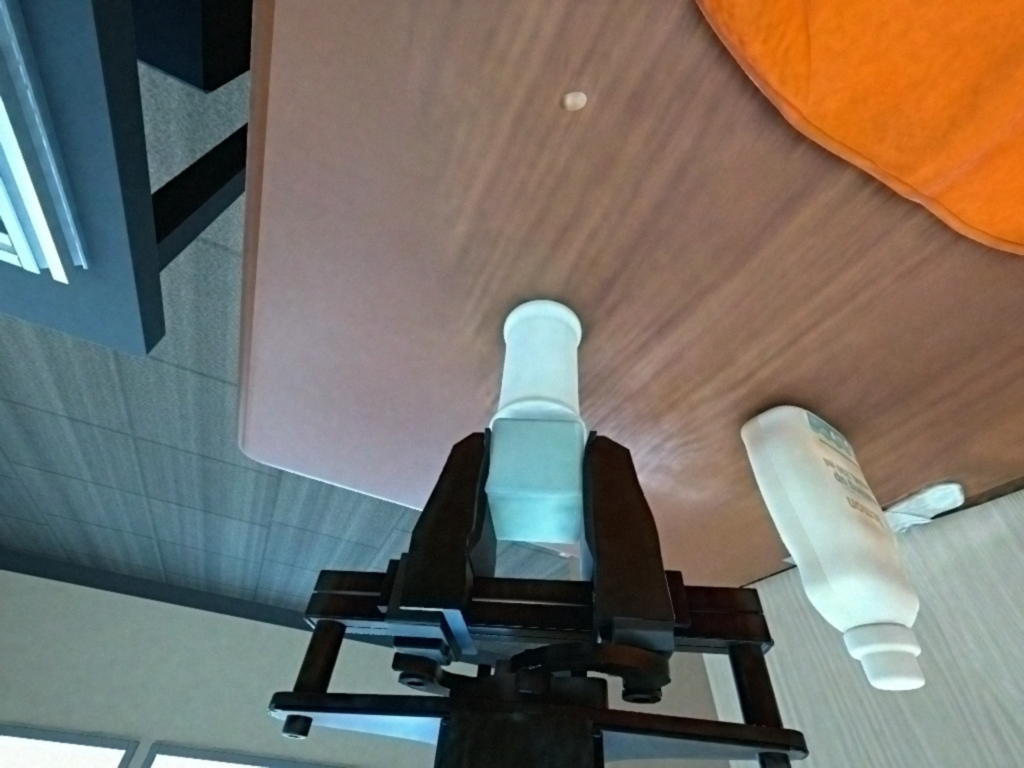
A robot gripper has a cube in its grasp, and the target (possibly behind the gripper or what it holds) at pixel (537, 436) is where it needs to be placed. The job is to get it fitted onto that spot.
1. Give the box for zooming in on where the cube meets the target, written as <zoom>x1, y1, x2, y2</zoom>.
<zoom>450, 320, 660, 530</zoom>
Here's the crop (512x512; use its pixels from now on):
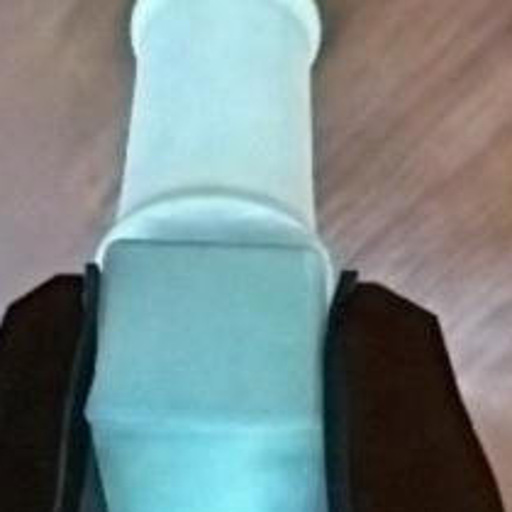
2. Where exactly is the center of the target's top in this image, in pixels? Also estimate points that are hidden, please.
(212,284)
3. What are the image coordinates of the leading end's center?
(213,301)
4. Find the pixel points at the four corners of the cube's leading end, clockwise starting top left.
(104,230), (325,238), (310,364), (115,355)
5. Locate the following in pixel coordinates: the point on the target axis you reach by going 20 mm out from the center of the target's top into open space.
(205,428)
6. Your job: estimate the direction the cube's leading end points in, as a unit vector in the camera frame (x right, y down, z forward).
[0.07, -0.72, 0.69]
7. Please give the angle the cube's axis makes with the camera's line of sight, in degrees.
53
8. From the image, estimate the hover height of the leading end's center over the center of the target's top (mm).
4
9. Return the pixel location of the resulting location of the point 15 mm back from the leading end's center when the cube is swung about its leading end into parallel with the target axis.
(208,411)
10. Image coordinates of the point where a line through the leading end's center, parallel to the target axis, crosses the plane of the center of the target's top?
(214,274)
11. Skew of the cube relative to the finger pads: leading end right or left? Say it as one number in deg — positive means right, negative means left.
0
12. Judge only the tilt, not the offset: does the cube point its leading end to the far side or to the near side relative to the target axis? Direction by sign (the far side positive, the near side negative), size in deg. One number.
1
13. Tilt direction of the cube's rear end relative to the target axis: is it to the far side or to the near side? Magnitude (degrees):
1 degree to the near side
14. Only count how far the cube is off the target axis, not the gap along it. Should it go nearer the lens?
No
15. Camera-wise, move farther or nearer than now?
Farther
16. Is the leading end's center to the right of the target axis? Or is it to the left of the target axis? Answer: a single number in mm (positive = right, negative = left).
0
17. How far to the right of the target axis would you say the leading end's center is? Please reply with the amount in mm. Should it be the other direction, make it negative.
0
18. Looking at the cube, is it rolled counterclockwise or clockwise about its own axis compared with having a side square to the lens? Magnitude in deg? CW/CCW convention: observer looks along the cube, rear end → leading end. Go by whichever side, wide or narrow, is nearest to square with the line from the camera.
1 degree counterclockwise
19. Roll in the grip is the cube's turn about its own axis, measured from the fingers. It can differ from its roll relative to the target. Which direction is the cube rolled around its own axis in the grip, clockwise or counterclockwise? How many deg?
3 degrees clockwise
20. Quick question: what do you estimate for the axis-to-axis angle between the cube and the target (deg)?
1
